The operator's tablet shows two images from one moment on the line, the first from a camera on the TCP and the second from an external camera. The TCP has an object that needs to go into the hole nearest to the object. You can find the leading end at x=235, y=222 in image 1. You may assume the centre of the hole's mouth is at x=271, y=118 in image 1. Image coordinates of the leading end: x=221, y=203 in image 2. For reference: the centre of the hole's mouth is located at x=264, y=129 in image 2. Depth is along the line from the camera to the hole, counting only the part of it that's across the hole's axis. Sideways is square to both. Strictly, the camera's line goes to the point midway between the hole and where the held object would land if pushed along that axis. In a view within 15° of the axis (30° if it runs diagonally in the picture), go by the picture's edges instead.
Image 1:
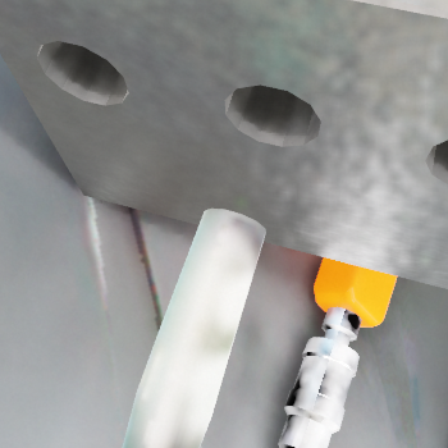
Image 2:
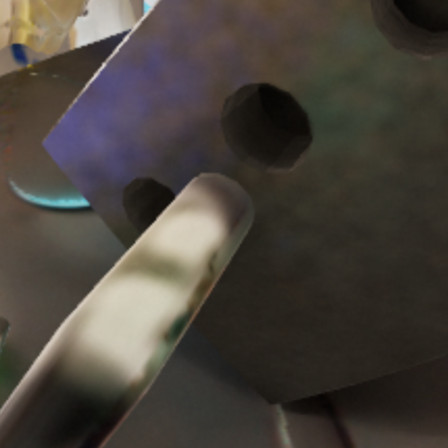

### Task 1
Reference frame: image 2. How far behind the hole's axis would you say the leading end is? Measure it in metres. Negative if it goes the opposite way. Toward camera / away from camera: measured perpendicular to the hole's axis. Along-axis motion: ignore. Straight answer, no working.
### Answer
+0.0016
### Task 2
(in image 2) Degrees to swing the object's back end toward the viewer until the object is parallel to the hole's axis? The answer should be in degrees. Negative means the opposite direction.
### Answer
+3
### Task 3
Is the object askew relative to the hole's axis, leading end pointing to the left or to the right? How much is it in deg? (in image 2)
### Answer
4° left
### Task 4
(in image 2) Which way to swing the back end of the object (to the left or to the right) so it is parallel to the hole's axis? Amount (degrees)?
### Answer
4° left
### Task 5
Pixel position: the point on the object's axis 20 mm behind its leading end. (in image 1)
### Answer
x=195, y=337
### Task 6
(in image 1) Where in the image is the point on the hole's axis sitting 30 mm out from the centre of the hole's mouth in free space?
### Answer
x=223, y=275
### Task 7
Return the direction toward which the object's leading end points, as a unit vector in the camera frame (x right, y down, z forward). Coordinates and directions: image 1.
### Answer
[0.31, -0.90, 0.31]
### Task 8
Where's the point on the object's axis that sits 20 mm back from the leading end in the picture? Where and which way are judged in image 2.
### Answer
x=148, y=296
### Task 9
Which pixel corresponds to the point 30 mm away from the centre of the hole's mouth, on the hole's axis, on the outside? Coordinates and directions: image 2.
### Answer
x=172, y=220
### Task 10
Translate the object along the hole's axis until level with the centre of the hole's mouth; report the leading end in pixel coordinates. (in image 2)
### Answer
x=272, y=147
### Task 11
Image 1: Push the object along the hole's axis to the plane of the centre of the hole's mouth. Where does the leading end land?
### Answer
x=265, y=127
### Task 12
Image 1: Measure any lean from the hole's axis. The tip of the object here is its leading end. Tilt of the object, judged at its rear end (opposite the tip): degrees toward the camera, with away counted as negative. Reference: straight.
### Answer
-5°
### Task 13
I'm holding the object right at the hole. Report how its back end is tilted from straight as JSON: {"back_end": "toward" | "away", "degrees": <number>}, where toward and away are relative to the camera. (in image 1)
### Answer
{"back_end": "away", "degrees": 5}
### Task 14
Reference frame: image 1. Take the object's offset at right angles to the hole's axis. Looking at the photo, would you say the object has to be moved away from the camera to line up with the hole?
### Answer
No
